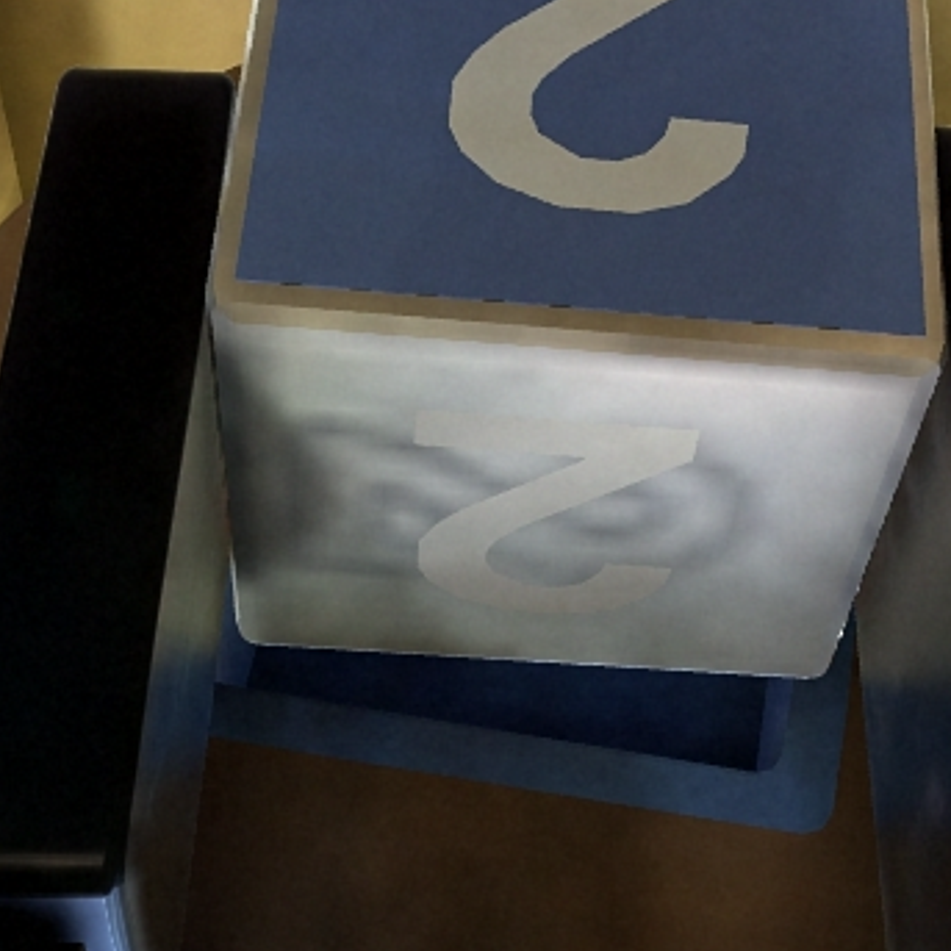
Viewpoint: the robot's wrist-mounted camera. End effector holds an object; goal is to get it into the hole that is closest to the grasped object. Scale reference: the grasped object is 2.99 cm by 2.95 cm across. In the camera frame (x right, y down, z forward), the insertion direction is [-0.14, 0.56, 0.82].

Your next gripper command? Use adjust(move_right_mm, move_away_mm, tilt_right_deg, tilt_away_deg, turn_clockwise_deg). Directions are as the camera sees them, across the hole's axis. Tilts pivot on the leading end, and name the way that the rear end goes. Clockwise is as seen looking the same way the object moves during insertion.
adjust(-0.3, 2.4, -1, 1, 7)
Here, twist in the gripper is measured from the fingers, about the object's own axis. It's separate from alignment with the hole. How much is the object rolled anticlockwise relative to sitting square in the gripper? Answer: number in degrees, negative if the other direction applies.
-2
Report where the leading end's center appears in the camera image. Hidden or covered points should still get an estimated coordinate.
(550, 424)
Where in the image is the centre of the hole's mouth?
(538, 481)
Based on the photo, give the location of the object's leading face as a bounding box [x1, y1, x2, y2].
[234, 184, 828, 690]
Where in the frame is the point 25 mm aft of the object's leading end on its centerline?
(589, 122)
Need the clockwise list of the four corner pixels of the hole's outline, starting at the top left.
(324, 220), (838, 312), (782, 777), (188, 678)
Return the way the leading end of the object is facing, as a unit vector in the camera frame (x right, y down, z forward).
[-0.15, 0.55, 0.82]
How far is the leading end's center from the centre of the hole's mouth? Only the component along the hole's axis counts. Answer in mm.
9.7 mm
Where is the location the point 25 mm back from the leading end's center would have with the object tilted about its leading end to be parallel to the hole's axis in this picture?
(584, 117)
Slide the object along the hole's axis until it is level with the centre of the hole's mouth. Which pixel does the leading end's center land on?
(540, 517)
